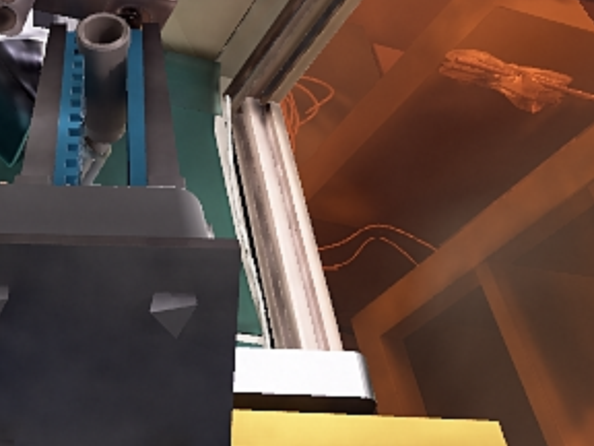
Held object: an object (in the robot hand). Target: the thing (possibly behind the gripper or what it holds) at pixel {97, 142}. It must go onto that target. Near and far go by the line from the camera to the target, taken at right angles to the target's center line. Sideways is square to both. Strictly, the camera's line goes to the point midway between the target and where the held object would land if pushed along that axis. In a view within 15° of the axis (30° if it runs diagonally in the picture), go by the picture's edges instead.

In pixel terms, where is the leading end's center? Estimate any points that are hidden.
(105, 128)
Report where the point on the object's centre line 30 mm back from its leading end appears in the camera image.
(103, 31)
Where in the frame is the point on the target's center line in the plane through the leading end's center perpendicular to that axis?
(104, 130)
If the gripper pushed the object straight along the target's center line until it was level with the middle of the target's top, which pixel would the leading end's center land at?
(98, 140)
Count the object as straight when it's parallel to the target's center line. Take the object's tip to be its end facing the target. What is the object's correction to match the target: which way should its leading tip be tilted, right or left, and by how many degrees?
Left, 19.6 degrees
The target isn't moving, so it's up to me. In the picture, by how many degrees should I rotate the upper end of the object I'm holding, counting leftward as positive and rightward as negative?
-19.6°
